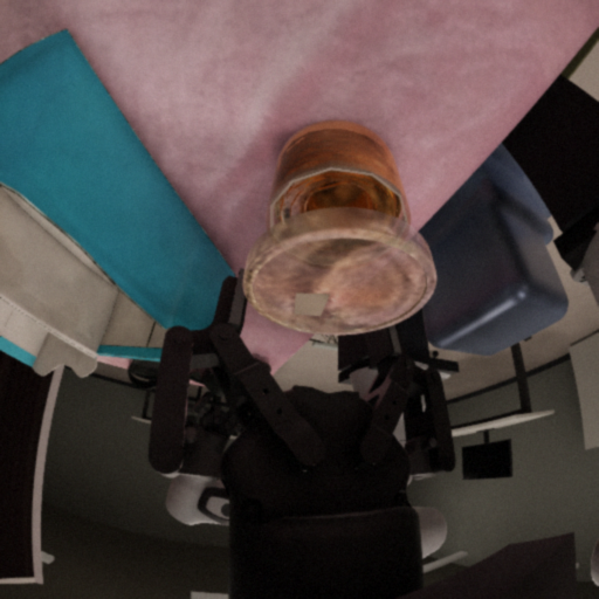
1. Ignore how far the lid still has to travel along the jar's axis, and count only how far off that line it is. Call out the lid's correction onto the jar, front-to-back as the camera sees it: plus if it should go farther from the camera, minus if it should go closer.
+7 mm
